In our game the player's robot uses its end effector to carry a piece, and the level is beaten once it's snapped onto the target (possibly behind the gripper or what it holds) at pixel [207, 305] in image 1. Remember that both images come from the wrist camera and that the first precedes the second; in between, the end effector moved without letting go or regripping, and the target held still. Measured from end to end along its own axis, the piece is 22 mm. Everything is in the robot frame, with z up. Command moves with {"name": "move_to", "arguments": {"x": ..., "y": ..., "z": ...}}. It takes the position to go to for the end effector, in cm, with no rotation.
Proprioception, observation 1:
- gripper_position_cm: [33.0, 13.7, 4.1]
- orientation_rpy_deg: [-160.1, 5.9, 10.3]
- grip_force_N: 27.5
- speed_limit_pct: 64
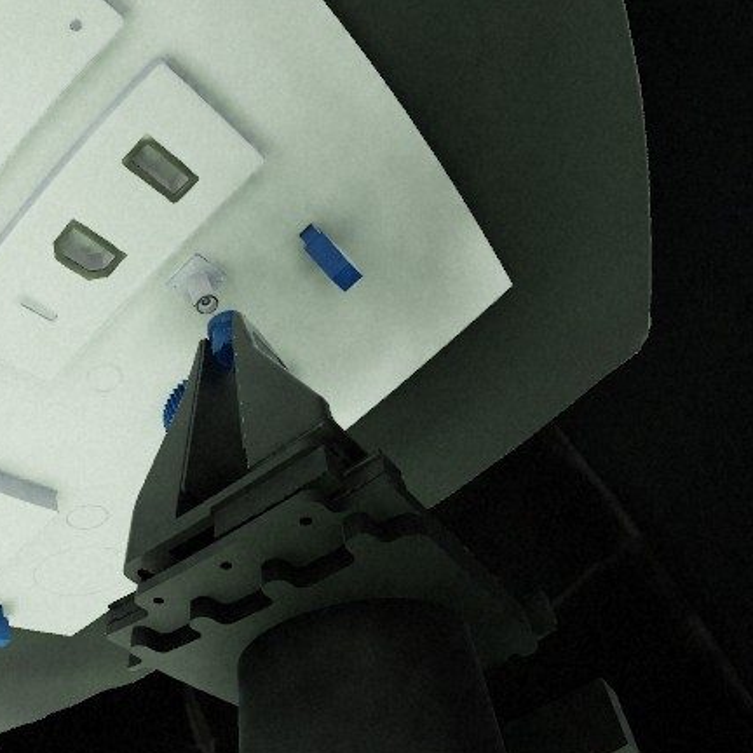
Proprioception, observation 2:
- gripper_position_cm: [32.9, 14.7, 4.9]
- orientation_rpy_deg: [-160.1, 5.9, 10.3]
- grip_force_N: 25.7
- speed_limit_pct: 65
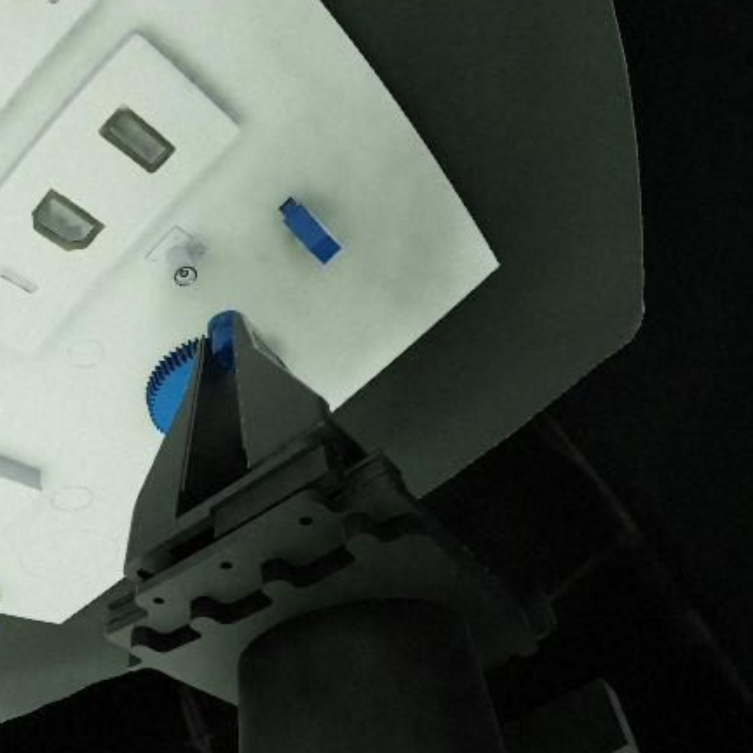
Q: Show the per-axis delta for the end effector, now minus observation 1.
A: [-0.1, 1.0, 0.8]
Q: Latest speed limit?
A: 65%
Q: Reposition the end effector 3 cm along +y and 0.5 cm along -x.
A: {"name": "move_to", "arguments": {"x": 32.4, "y": 17.7, "z": 4.9}}
